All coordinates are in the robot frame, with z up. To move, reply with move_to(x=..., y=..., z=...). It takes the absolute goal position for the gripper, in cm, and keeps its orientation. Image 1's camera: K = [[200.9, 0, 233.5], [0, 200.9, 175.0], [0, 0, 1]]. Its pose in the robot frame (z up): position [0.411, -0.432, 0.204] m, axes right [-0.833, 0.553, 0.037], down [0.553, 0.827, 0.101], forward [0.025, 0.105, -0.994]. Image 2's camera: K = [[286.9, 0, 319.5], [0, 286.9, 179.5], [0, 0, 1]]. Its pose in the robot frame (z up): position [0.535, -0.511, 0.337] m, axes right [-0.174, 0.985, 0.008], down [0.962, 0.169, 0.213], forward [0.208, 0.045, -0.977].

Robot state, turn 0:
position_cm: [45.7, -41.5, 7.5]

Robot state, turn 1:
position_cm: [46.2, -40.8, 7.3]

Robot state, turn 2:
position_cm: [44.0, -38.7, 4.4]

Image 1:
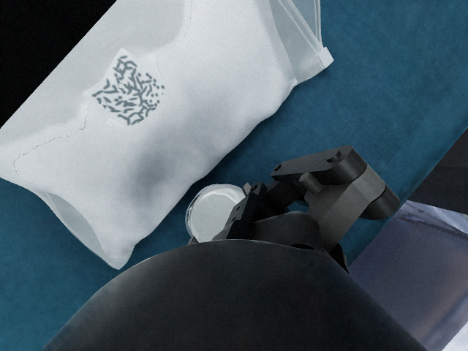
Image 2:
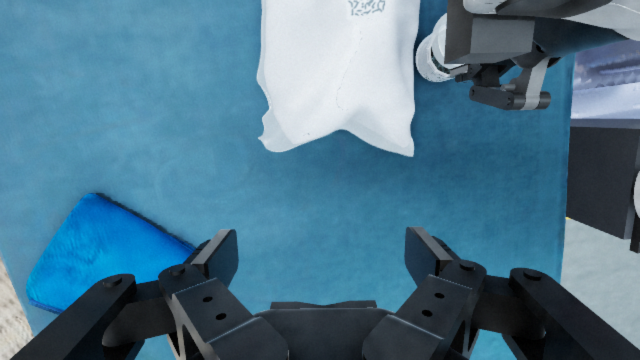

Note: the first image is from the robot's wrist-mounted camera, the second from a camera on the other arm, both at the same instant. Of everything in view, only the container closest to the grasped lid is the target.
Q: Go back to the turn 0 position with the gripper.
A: move_to(x=45.7, y=-41.5, z=7.5)
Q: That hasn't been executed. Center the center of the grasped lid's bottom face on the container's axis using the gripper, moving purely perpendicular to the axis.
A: move_to(x=44.9, y=-38.8, z=4.4)
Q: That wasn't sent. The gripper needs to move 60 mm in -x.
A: move_to(x=38.0, y=-38.7, z=4.4)
